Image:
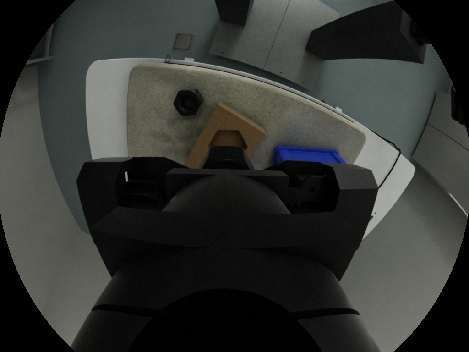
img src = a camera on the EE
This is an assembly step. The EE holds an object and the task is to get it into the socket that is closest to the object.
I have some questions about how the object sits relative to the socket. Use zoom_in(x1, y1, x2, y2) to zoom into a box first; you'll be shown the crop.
zoom_in(160, 80, 290, 210)
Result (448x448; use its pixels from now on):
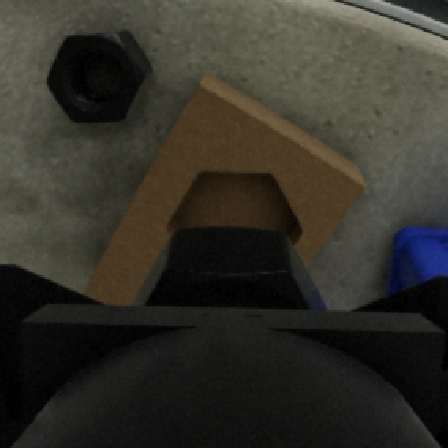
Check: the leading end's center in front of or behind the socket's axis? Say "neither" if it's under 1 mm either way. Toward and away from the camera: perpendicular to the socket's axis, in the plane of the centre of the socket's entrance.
In front
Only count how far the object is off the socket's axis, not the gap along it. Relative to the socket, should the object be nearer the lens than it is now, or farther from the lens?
Farther
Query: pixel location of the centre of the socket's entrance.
[234, 229]
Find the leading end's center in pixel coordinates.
[228, 303]
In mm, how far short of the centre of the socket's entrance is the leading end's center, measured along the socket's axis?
93 mm
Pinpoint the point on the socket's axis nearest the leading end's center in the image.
[222, 344]
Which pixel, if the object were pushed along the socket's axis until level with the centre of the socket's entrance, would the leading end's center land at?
[239, 198]
